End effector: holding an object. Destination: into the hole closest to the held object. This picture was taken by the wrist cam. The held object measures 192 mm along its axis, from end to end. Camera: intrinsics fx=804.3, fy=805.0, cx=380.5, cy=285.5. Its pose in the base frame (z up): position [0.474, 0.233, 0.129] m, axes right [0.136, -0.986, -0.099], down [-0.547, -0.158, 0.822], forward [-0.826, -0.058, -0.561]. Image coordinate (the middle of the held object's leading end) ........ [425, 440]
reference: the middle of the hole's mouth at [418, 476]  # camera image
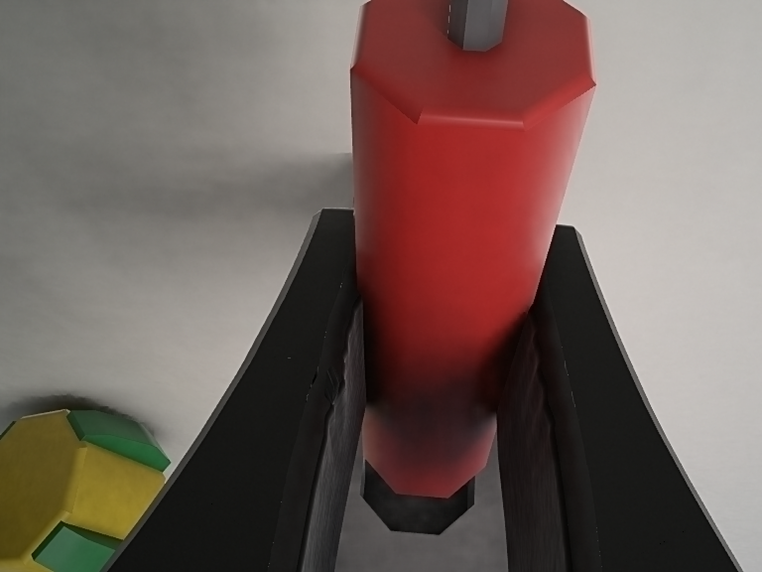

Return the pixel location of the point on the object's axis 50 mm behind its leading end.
[450, 233]

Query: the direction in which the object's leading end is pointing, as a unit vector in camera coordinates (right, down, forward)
[0.00, 0.57, 0.82]

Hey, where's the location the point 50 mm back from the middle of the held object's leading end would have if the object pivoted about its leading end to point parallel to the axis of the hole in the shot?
[450, 235]

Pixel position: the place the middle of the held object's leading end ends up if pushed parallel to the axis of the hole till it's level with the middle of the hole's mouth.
[418, 493]

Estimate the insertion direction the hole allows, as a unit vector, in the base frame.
[-0.99, -0.13, 0.00]

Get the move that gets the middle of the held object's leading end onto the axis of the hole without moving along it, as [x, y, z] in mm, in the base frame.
[0.0, 0.2, -3.1]

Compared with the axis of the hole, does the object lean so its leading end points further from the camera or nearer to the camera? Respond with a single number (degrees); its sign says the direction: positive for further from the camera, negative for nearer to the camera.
0

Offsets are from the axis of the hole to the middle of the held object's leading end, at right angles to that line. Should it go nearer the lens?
No

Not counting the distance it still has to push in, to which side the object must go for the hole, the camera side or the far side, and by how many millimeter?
To the far side, 3 mm.

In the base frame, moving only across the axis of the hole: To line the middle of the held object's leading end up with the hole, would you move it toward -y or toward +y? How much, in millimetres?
0 mm

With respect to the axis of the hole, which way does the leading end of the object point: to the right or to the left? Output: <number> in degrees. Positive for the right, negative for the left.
0

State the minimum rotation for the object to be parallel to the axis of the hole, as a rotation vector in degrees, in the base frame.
[0, 0, 0]

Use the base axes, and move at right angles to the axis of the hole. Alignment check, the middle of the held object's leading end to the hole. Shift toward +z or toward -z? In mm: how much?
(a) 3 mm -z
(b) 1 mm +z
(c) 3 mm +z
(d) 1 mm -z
a

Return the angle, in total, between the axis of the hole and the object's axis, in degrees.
0°
